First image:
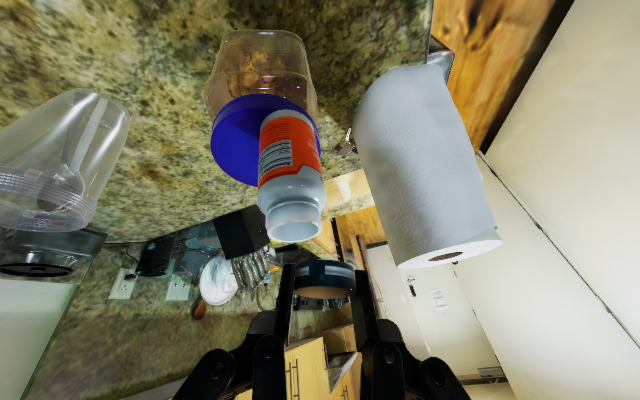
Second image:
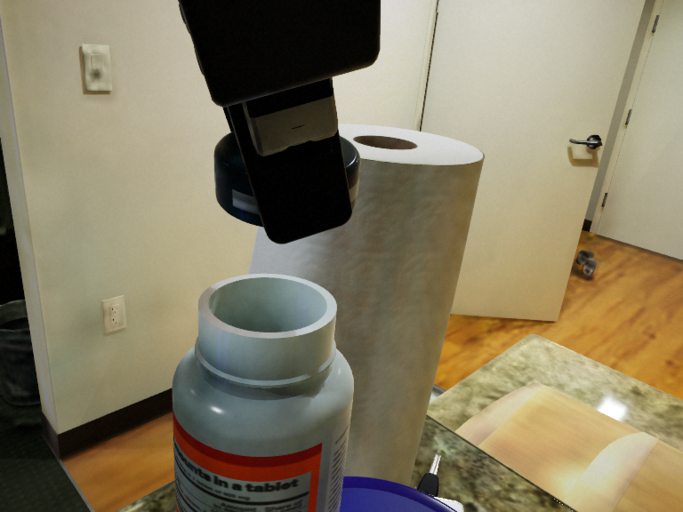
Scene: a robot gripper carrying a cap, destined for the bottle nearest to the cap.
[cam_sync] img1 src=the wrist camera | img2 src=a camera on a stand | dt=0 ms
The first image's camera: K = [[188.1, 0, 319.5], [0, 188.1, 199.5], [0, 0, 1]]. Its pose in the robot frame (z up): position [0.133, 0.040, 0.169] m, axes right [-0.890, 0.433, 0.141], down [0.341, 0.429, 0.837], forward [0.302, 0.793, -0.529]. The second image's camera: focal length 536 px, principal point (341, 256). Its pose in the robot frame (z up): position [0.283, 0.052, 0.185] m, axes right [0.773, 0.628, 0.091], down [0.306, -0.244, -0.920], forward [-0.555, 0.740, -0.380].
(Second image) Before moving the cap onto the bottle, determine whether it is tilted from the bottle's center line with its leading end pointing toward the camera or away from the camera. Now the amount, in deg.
away, 11°
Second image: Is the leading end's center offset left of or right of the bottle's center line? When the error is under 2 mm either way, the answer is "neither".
right
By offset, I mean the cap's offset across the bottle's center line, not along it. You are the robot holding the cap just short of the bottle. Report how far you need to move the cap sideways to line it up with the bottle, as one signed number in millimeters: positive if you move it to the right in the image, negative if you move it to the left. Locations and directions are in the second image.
-3 mm
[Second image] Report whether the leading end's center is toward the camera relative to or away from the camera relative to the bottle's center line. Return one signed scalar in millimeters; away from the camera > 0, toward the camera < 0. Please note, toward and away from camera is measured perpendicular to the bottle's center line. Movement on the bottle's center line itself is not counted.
18
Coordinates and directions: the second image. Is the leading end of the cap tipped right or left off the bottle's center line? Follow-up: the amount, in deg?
right, 1°
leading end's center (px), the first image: (324, 269)
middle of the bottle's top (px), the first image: (295, 232)
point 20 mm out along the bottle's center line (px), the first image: (298, 262)
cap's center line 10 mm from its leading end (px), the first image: (323, 286)
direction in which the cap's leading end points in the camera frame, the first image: [0.03, -0.80, 0.60]
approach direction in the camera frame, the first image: [-0.14, -0.84, 0.53]
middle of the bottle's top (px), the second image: (268, 302)
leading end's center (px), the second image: (287, 194)
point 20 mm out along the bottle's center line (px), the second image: (271, 231)
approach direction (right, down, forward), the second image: [-0.09, 0.92, 0.38]
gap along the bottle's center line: 24 mm
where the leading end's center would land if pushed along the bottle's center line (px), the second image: (282, 274)
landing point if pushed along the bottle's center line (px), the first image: (319, 234)
